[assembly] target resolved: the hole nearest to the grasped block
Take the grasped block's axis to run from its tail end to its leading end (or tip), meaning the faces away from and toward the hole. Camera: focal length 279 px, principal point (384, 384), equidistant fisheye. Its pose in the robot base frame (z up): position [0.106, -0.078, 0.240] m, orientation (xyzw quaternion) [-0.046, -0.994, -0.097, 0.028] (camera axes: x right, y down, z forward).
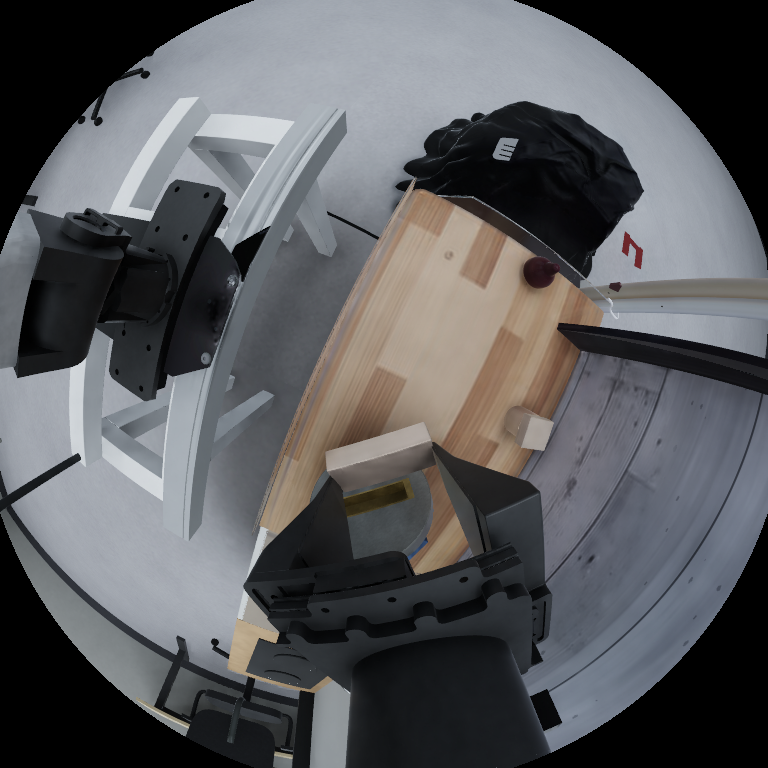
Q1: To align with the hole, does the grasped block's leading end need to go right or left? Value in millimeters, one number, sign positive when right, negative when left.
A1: -24
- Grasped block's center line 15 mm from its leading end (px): (381, 459)
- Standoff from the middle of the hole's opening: 37 mm
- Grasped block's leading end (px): (387, 471)

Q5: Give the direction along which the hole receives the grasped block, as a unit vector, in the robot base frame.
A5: [-0.19, 0.81, -0.55]

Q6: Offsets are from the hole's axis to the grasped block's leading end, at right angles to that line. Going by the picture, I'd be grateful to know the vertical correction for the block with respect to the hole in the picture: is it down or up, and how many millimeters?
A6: Down, 6 mm

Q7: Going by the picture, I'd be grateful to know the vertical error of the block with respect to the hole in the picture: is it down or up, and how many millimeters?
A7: Up, 6 mm
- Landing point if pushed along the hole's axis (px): (398, 491)
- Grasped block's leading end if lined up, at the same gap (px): (350, 482)

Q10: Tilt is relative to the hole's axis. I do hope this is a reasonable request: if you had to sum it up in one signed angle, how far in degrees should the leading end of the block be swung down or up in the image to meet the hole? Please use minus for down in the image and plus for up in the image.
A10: +3°

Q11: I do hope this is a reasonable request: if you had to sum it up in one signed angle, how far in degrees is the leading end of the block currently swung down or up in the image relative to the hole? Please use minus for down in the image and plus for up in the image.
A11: -3°
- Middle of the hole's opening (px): (366, 501)
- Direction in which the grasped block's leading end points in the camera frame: [0.23, 0.71, 0.67]

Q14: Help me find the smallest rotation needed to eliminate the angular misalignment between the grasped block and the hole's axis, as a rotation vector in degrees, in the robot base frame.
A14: [-3, -1, 0]

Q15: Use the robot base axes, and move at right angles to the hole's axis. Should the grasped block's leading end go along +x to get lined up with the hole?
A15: Yes
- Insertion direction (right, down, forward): [0.22, 0.67, 0.71]
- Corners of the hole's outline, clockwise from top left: (328, 502), (402, 480), (408, 498), (330, 520)
